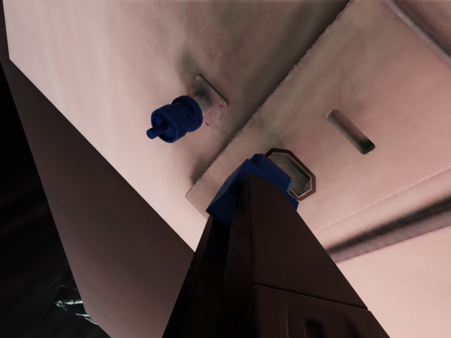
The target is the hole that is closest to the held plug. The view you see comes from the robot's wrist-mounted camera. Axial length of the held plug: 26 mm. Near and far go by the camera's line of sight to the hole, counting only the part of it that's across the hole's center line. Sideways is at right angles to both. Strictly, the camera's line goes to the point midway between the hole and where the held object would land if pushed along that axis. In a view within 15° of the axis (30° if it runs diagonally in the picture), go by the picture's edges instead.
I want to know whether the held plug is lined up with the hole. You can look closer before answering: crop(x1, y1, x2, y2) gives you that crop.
crop(230, 120, 350, 240)
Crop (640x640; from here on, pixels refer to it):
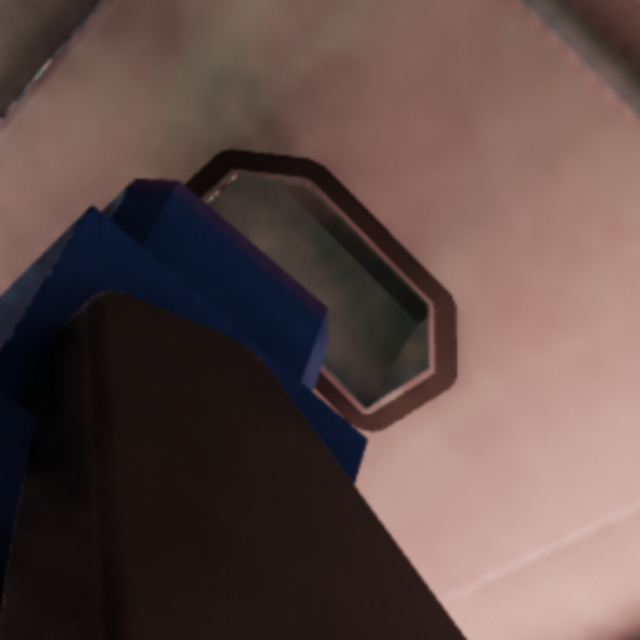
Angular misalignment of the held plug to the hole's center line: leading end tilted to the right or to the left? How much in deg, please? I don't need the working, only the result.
9.3° left
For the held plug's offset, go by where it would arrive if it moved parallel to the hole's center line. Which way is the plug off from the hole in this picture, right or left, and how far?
Left, 5.6 mm
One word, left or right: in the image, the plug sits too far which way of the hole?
left
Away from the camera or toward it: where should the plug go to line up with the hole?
Away from it
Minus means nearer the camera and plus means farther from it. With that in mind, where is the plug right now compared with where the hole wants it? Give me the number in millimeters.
-2.3 mm
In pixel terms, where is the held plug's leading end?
(214, 277)
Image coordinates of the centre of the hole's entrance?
(318, 282)
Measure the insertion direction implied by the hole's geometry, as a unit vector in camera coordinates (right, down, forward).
[0.54, -0.49, 0.69]
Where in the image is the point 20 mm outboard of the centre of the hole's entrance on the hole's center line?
(194, 448)
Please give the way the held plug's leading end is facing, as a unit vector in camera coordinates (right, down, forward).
[0.39, -0.55, 0.74]
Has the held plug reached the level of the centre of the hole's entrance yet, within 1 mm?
no
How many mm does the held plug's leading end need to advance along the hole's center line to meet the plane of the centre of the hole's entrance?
9.1 mm
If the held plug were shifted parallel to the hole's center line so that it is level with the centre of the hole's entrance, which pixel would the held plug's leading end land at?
(270, 211)
